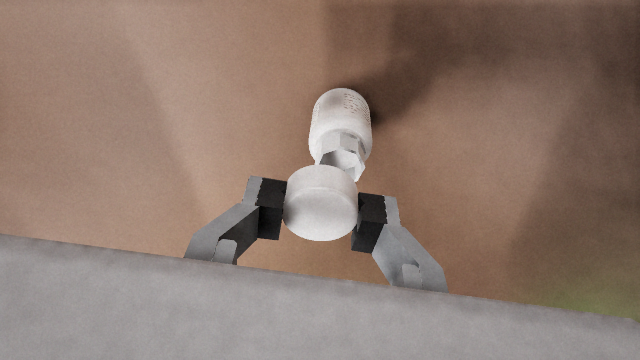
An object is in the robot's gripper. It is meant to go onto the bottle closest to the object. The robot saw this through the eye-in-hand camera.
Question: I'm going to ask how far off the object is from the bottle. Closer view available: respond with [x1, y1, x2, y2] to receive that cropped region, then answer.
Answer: [220, 70, 380, 230]
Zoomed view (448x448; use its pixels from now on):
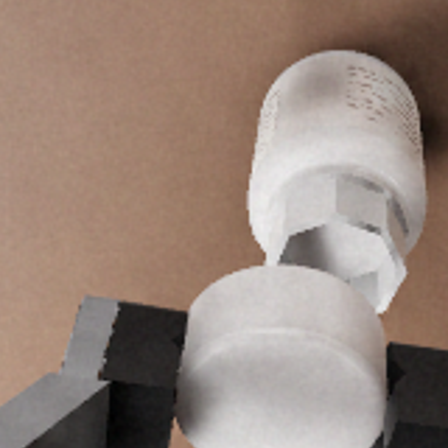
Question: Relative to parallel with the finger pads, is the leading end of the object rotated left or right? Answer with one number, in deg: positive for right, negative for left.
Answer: 0
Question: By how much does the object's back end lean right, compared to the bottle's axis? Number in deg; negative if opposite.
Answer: 1
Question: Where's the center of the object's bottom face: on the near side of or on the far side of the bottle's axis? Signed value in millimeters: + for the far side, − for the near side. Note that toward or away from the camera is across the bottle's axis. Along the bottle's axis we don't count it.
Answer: -7
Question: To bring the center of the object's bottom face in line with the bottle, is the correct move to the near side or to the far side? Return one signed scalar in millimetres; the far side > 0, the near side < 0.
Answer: 7
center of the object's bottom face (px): [283, 341]
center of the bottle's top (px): [335, 272]
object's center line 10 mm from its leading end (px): [280, 391]
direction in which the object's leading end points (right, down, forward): [0.05, -0.66, 0.75]
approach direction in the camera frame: [0.06, -0.64, 0.77]
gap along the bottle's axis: 26 mm
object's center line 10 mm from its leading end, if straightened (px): [279, 389]
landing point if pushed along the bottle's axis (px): [292, 236]
